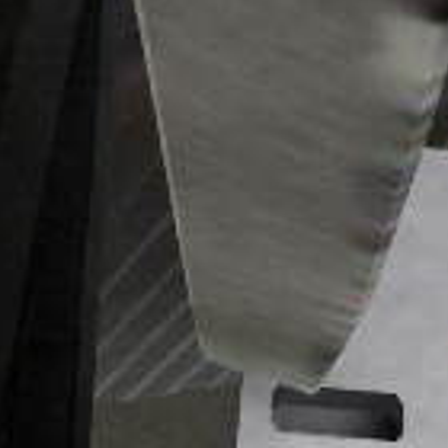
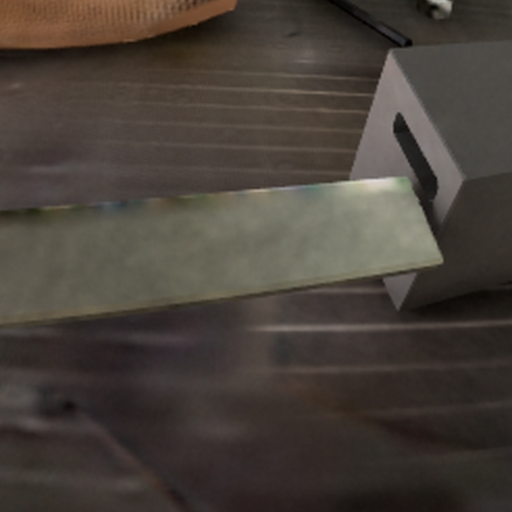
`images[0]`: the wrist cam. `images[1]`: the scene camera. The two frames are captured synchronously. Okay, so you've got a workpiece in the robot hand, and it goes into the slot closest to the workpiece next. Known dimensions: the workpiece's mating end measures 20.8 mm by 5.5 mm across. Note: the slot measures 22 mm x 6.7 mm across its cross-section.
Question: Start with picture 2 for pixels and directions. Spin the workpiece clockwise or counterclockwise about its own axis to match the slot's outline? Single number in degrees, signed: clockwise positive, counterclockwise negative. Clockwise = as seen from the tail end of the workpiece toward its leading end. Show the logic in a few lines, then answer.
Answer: Across its leading end, its midline runs from (410,179) to (441,265)
Matched to the slot, that would run from (407,185) to (445,261)
So it's rolled about 11° clockwise
So: -11
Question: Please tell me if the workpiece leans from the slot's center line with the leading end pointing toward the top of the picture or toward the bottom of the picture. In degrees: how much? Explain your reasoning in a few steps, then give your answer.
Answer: Leading end at (426,222)
50 mm back along its center line: (188,256)
If it were straight, that would be at (189,269)
The difference has a component of 13.7 px toward the top of the picture
At about 5.49 px/mm, that's 13.7 / 5.49 = 2.5 mm
Its tail end leans asin(2.5 / 50) = 3° that way, so its leading end points toward the bottom of the picture
So: down, 3 deg
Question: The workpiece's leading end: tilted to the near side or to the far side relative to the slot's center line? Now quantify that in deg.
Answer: far side, 2 deg
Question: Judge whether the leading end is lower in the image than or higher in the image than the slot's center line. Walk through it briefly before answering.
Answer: Leading end at (426,222), slot at (414,155)
Gap along the axis ≈ 1.4 mm
Pushed straight in, it lands at (431,220)
Its miss has a component of 67.2 px toward the bottom of the picture
Scale that way ≈ 4.71 px/mm
Offset = 67.2 / 4.71 = 14.3 mm
So: lower
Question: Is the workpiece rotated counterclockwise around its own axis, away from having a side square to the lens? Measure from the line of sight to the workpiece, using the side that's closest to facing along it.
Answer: yes
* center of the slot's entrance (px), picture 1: (337,412)
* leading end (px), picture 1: (261,360)
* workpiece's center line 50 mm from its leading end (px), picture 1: (262,323)
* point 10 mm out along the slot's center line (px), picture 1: (338,402)
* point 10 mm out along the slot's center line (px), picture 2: (372,162)
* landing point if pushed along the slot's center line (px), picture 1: (261,362)
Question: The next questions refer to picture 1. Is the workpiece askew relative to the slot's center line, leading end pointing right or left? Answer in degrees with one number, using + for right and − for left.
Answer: -1
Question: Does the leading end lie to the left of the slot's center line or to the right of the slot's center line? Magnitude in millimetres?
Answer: left, 12.6 mm
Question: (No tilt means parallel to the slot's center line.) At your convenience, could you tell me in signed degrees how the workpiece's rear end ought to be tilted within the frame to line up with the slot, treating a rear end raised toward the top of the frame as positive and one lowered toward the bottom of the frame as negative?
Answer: +4°
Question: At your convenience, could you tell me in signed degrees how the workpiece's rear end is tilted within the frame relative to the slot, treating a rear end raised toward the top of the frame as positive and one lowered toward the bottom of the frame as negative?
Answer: -4°
